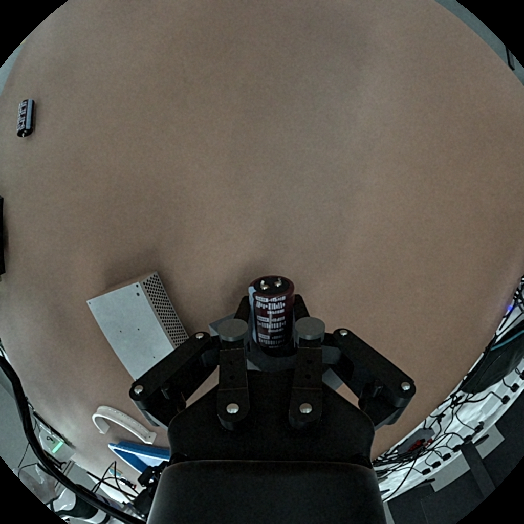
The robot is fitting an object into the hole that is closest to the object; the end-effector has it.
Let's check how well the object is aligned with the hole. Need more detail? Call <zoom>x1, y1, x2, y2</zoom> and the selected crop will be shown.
<zoom>200, 260, 320, 380</zoom>
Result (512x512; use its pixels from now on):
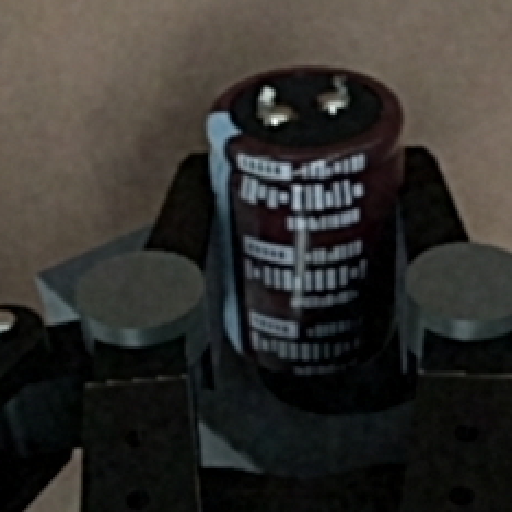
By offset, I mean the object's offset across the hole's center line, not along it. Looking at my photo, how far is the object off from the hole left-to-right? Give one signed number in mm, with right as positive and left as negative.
-7 mm
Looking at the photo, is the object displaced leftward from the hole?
Yes
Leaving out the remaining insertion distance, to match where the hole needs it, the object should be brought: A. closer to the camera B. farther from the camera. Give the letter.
A
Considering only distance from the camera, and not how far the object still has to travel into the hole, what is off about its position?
It is too far from the camera
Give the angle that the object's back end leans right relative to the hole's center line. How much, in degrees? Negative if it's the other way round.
6
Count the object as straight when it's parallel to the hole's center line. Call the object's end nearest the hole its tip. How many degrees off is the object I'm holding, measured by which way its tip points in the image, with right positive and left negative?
-6°
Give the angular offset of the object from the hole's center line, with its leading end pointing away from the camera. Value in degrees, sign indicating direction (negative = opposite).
8
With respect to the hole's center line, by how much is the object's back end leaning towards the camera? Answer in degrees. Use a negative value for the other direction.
8
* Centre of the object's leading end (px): x=311, y=321
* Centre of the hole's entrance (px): x=356, y=351
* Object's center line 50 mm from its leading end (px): x=304, y=85
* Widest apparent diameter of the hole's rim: 198 px
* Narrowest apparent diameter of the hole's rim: 116 px
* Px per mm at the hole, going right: 5.5
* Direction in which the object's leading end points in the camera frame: [0.05, 0.92, 0.40]
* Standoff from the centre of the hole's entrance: 5 mm
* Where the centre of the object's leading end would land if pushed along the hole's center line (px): x=315, y=341
